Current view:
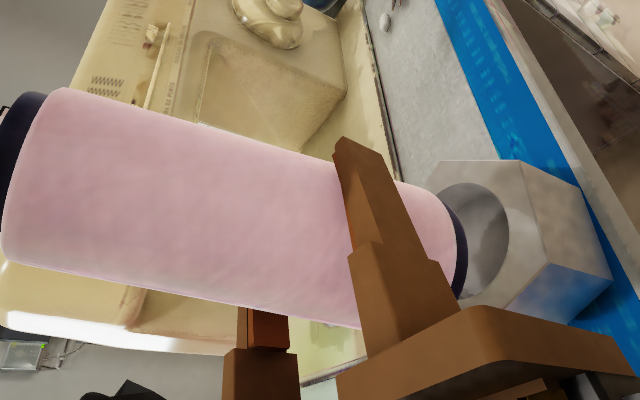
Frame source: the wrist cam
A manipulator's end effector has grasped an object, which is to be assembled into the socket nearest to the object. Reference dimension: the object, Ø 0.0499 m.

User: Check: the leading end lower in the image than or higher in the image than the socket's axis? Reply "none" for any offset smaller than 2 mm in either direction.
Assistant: lower
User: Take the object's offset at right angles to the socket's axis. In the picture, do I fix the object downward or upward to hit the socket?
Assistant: Fix it upward in the picture.
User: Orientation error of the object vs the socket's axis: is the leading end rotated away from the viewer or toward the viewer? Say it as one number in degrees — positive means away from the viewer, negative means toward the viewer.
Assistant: 0
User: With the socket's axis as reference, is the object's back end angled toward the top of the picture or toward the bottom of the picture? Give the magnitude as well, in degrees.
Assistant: up, 1 deg
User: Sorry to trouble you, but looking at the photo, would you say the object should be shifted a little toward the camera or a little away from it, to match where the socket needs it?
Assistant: away
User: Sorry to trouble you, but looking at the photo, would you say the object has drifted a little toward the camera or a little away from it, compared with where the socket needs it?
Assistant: toward
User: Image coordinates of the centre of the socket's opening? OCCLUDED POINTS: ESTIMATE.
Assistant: [454, 239]
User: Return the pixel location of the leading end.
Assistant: [412, 261]
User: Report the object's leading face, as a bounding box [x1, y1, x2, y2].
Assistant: [369, 196, 469, 333]
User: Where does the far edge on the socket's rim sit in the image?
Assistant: [414, 231]
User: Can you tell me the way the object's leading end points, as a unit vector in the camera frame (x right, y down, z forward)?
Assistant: [0.85, 0.25, 0.47]
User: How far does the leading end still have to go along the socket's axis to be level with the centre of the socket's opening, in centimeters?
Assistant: 3.6 cm
